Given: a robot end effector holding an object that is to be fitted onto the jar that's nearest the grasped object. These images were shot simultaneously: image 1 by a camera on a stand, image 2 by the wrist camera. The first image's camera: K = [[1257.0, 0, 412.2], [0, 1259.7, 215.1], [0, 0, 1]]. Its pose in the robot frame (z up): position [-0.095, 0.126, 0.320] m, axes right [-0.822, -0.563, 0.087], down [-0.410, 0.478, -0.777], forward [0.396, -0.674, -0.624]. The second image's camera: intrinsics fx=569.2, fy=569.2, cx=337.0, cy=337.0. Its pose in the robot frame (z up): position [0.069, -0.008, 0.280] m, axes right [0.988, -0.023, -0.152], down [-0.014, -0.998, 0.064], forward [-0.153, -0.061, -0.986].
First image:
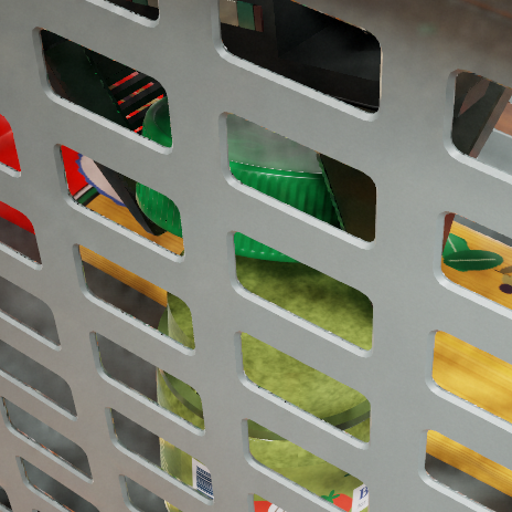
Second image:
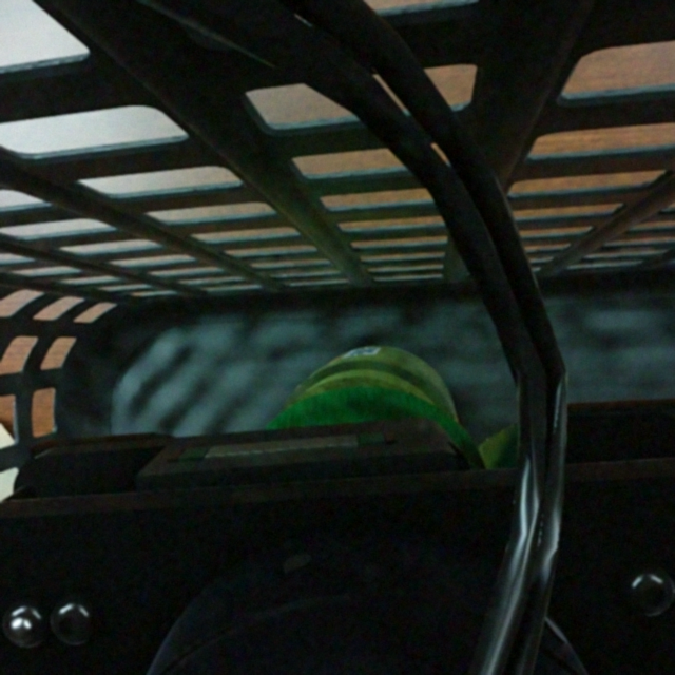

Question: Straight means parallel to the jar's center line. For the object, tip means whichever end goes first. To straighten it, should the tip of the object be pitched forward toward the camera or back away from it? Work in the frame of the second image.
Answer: The tip should be pitched back away from the camera.
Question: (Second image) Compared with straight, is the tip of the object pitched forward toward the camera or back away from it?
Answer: The tip is pitched forward toward the camera.
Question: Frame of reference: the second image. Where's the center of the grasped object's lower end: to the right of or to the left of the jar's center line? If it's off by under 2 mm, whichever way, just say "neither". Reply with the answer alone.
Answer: right
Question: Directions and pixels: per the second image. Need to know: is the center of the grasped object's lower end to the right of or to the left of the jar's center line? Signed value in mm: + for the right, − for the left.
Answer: 4
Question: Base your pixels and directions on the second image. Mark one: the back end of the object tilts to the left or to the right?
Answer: right
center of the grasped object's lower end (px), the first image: [278, 206]
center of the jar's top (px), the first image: [288, 286]
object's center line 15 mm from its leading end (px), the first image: [285, 147]
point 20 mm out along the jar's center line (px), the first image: [290, 224]
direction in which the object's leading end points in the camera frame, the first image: [-0.15, 0.93, 0.35]
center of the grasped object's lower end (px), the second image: [362, 498]
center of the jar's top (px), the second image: [358, 472]
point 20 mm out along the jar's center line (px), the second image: [350, 493]
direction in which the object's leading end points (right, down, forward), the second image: [0.02, -0.35, 0.94]
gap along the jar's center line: 23 mm
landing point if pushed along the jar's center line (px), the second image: [371, 472]
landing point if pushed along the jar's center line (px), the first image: [276, 279]
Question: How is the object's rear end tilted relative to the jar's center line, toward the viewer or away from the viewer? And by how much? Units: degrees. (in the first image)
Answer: away, 18°
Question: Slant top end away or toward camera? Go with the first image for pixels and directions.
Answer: toward
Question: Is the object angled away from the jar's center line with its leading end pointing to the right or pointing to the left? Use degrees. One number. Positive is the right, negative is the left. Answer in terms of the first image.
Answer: -5
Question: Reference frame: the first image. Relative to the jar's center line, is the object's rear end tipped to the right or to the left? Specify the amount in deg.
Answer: right, 5°
